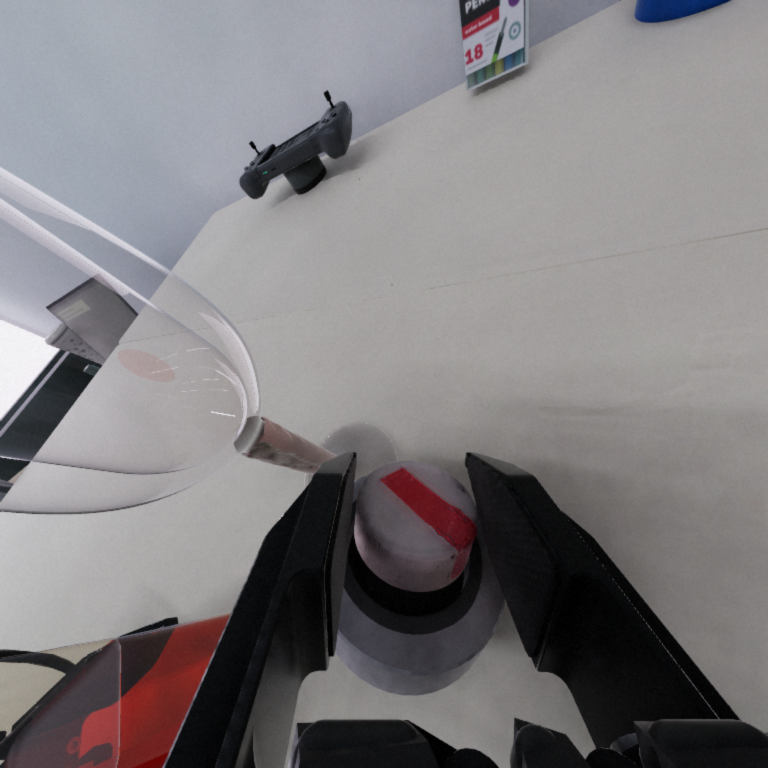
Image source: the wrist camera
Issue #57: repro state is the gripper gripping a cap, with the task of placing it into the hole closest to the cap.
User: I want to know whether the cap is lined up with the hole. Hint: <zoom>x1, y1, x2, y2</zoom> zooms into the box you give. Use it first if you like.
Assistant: <zoom>270, 430, 520, 680</zoom>
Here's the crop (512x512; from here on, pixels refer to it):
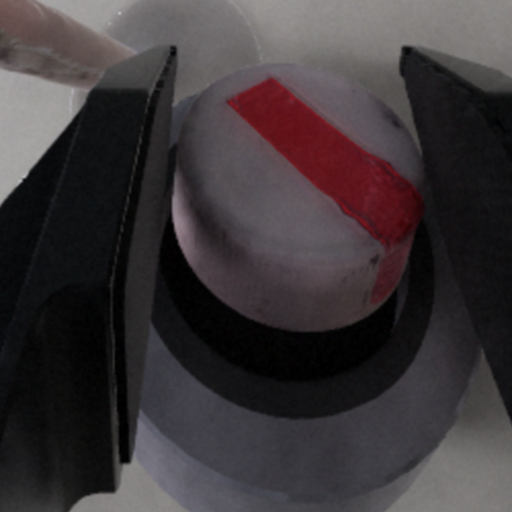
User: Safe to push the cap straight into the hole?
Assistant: No. Swing the cap's tail end 6.5 degrees toward the viewer, pivoting on its leading end. Move the cap 1.8 mm toward the viewer. Then guide it straight in.
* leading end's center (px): (289, 204)
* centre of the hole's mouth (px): (283, 229)
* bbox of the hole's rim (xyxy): [158, 124, 409, 381]
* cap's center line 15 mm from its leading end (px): (301, 138)
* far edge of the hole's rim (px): (303, 128)
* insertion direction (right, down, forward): [-0.07, 0.86, 0.51]
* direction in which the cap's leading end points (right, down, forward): [-0.08, 0.91, 0.41]
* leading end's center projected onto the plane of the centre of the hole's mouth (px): (286, 219)
